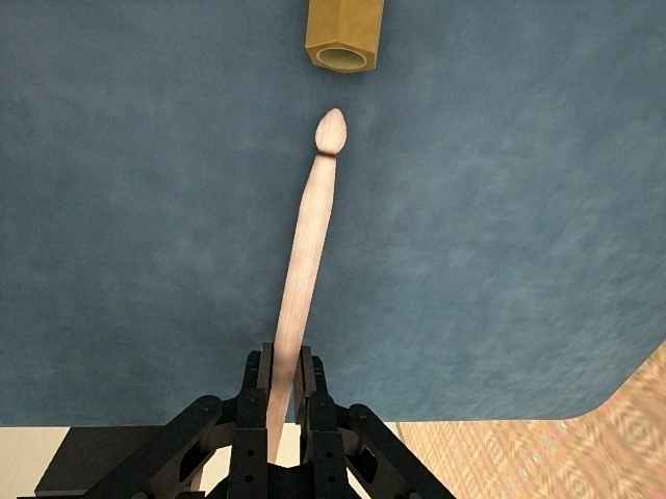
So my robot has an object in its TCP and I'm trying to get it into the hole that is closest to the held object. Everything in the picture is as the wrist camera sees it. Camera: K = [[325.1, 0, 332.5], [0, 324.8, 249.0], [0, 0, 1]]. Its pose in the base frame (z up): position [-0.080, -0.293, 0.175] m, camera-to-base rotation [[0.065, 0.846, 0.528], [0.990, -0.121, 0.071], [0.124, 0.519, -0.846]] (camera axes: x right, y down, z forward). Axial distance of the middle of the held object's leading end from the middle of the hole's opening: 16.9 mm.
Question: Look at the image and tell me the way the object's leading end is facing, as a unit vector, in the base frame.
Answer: [-0.94, 0.29, -0.18]
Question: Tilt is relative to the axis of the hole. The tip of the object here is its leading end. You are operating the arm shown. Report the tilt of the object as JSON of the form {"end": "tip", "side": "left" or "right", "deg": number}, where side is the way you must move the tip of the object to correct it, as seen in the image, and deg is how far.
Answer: {"end": "tip", "side": "left", "deg": 5}
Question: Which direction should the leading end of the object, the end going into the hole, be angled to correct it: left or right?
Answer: left
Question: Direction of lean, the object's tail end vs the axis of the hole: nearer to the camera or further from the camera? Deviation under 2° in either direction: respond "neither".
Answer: further
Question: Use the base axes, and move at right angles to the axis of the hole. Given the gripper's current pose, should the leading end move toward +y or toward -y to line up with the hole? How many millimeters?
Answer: 1 mm -y
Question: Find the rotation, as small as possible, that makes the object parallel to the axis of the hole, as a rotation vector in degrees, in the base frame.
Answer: [-4, -10, 3]
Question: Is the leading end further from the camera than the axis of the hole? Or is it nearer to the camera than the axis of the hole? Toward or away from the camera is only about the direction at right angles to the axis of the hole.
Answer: further
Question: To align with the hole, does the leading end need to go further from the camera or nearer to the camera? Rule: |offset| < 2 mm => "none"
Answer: nearer
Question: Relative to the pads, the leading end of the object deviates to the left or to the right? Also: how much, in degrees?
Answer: 0°
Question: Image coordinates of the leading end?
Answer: (336, 108)
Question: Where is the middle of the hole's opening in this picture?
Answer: (341, 59)
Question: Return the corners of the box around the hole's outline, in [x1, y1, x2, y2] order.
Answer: [318, 48, 364, 68]
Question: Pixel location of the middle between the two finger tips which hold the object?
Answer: (283, 364)
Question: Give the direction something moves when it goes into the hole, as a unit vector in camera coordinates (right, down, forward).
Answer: [0.12, -0.98, -0.17]
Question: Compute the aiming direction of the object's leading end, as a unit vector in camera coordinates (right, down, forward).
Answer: [0.21, -0.92, -0.33]
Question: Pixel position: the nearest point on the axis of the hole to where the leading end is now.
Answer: (336, 103)
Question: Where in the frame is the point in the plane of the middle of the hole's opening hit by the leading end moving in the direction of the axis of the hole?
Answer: (341, 66)
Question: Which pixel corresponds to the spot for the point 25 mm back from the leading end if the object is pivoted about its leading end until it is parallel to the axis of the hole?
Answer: (329, 166)
